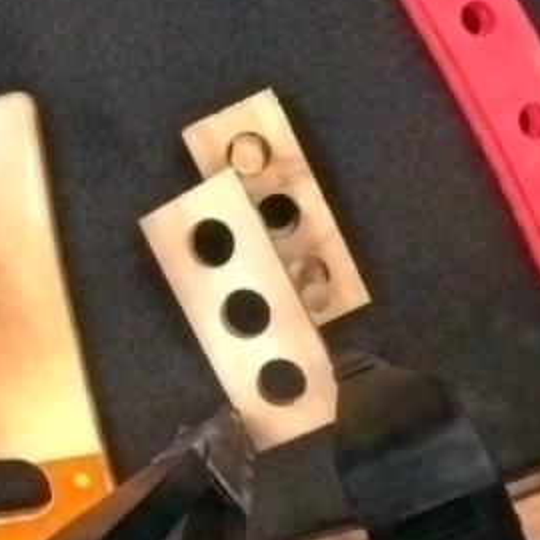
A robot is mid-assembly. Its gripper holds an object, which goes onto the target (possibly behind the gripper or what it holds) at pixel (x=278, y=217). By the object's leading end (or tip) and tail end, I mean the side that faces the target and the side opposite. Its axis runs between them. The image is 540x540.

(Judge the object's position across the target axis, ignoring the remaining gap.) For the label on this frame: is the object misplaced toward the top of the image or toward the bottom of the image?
Bottom

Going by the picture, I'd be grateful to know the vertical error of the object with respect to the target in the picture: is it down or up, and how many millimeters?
Down, 22.4 mm

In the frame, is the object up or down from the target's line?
It's down from the line in the frame.

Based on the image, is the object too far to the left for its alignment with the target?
Yes

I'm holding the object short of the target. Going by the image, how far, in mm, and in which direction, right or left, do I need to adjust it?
8.0 mm, right

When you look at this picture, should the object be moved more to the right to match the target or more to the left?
right

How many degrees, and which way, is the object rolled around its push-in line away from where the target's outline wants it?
2° counterclockwise.

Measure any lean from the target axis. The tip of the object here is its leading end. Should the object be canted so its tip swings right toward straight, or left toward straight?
Left
